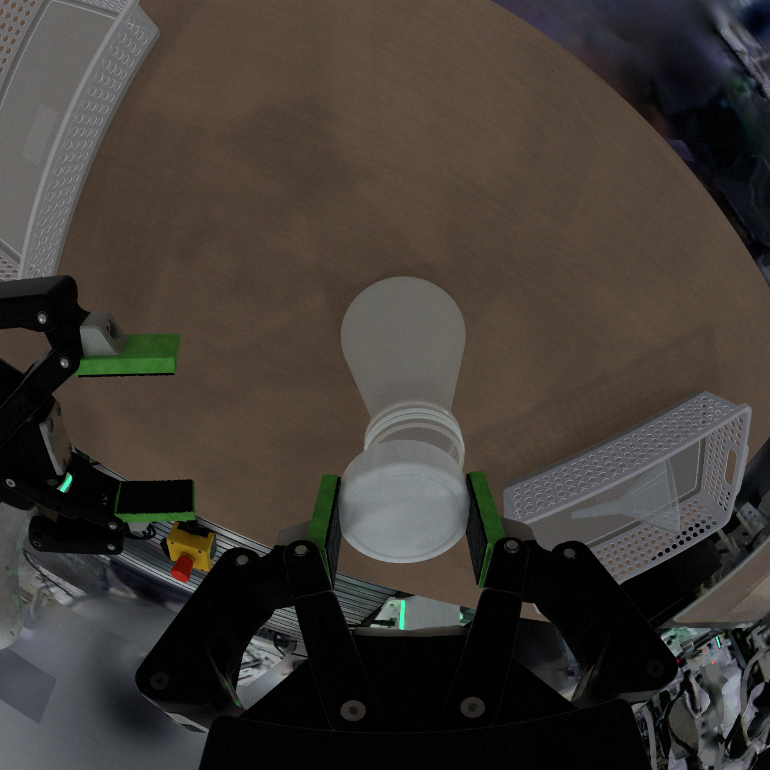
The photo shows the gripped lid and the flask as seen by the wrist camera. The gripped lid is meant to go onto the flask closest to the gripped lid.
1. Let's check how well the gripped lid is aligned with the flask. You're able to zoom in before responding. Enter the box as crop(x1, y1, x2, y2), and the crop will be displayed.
crop(300, 340, 520, 560)
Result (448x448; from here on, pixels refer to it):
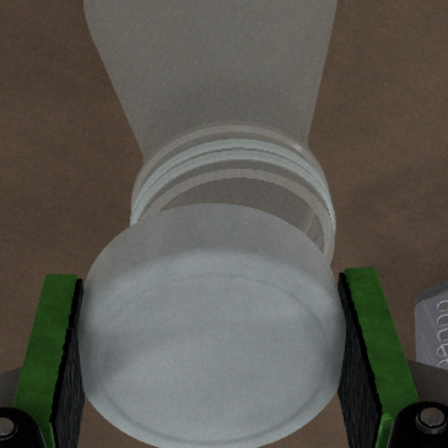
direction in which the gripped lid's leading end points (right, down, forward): [0.01, -0.38, 0.92]
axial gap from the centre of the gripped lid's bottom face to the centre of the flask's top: 14.5 mm
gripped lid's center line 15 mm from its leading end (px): (211, 355)
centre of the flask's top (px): (235, 252)
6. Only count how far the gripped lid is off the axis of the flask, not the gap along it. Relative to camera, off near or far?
Far
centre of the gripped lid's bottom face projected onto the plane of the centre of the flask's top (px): (208, 265)
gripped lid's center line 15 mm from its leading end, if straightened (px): (212, 361)
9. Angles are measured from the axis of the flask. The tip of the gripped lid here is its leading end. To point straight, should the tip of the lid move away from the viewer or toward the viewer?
toward
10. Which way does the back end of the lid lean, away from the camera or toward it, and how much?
Toward the camera, 6 degrees.
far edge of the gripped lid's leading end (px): (216, 399)
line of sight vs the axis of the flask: 41°
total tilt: 6°
